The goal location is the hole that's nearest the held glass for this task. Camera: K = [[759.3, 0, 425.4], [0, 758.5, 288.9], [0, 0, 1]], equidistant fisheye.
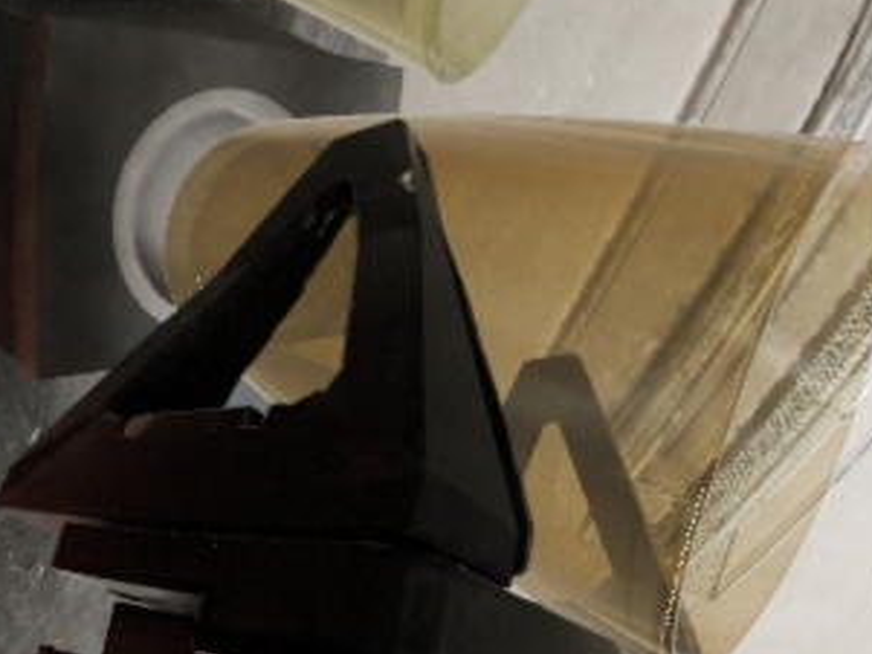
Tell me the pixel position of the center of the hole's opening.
[226, 214]

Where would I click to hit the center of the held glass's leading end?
[264, 238]

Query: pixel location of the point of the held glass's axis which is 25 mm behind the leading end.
[322, 259]

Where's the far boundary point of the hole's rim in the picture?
[304, 236]

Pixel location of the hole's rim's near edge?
[136, 189]

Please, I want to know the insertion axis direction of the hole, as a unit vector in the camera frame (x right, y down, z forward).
[-0.73, -0.21, 0.65]

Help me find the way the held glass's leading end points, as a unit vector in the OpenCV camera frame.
[-0.71, -0.25, 0.66]

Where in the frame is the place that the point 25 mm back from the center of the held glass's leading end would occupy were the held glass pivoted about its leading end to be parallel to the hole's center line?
[325, 255]

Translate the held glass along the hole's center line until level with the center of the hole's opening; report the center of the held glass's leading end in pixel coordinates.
[195, 219]

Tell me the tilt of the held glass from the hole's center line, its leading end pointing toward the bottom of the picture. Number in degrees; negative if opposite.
-2.3

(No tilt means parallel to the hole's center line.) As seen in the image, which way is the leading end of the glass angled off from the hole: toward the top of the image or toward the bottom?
top

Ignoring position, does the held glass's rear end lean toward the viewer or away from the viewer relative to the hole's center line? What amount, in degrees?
1.4° toward

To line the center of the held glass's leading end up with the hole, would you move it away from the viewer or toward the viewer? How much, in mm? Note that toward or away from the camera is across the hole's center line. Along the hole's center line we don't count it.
11 mm away

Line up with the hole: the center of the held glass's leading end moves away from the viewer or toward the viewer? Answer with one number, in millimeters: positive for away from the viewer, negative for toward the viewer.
11
